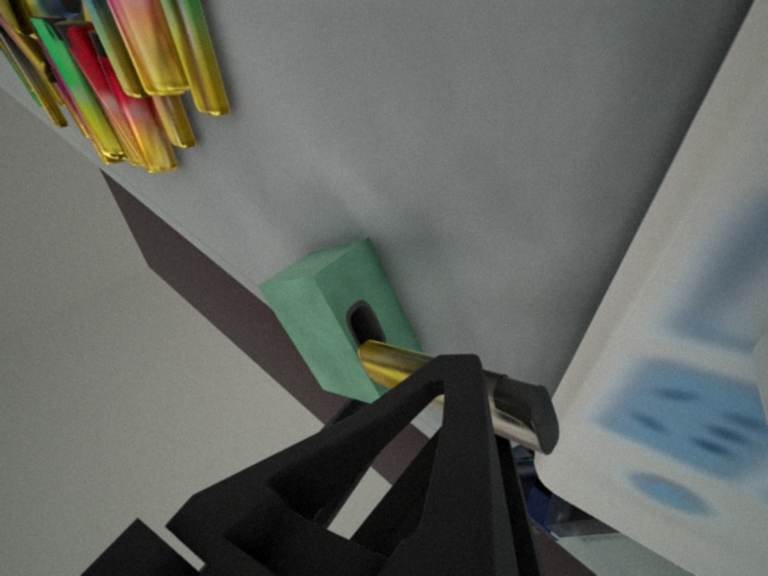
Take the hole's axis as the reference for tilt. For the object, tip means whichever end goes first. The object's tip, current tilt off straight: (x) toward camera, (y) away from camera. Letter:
y
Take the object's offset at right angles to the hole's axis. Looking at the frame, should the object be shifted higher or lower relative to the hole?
Higher
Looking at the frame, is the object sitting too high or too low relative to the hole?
Too low
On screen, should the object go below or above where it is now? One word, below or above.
above
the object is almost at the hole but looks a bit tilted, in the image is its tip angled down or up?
its tip is angled up.
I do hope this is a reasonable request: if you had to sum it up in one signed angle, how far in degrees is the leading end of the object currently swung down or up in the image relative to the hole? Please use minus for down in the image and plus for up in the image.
+6°
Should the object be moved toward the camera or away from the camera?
away from the camera
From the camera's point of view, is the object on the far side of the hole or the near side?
The near side
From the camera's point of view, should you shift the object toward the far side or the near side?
The far side
